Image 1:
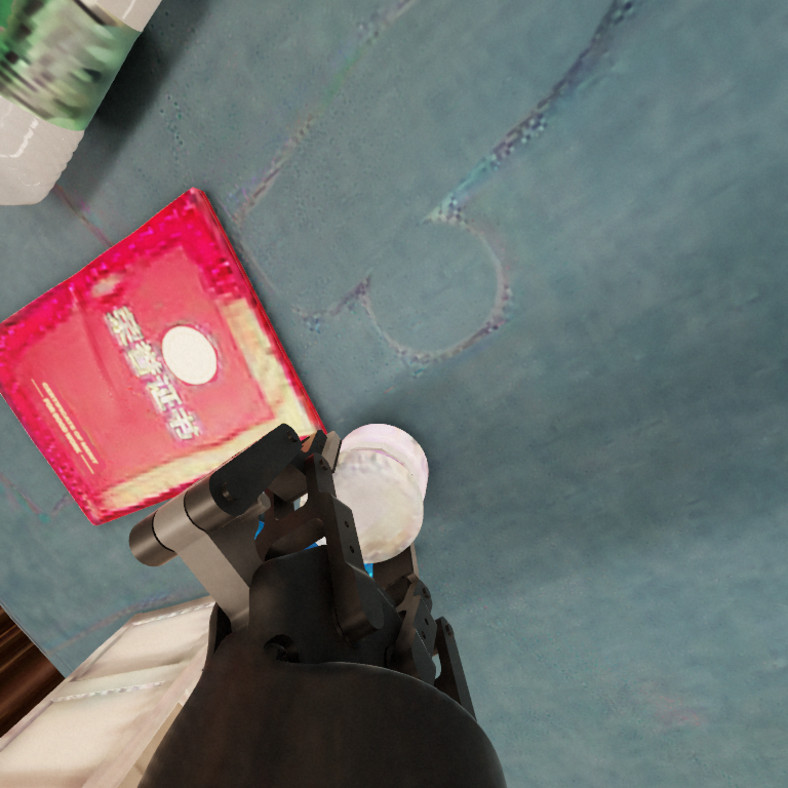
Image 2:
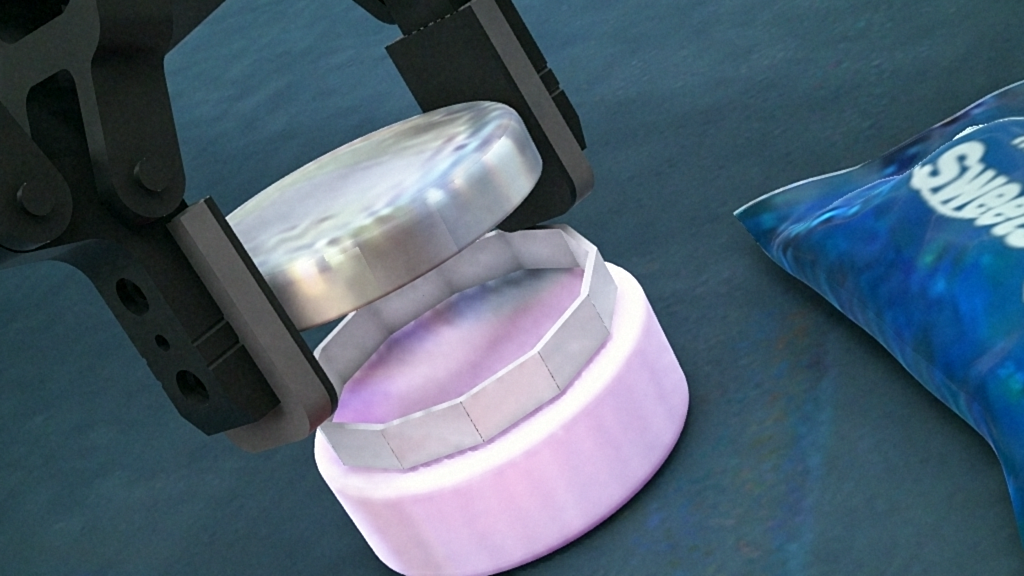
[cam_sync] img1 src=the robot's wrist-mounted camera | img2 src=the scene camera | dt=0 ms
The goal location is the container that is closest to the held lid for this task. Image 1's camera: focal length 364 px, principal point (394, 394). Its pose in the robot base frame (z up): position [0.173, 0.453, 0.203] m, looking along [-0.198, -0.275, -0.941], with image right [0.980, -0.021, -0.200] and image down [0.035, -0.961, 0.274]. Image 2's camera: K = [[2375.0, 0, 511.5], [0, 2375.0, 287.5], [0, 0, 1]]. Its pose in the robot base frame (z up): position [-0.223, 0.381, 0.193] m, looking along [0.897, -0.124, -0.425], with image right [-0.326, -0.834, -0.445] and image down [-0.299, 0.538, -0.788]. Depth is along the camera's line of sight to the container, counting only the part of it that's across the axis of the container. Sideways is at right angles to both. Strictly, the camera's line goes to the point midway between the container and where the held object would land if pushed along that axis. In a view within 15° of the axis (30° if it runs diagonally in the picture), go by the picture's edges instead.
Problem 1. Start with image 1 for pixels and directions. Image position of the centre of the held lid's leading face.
(363, 502)
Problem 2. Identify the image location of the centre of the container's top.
(371, 491)
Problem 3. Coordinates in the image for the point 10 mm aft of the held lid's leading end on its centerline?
(360, 515)
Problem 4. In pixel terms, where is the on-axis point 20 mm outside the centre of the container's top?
(360, 512)
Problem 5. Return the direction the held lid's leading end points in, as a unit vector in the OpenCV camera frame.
[0.06, -0.33, 0.94]
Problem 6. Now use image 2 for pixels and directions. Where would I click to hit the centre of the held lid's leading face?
(371, 247)
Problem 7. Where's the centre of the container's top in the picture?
(446, 322)
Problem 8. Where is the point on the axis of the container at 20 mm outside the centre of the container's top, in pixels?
(389, 223)
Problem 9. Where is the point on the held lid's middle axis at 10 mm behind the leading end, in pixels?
(342, 192)
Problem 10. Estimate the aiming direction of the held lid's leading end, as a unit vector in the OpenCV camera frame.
[0.44, 0.85, 0.29]
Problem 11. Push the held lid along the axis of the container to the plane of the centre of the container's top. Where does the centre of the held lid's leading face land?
(423, 335)
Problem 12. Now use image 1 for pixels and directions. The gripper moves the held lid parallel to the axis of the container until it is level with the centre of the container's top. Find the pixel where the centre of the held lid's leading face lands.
(372, 484)
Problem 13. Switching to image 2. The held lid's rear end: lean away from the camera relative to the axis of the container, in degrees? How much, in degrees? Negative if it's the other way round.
8
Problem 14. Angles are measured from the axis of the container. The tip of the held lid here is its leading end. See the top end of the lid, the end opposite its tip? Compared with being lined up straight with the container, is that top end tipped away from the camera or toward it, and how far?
Away from the camera, 8 degrees.
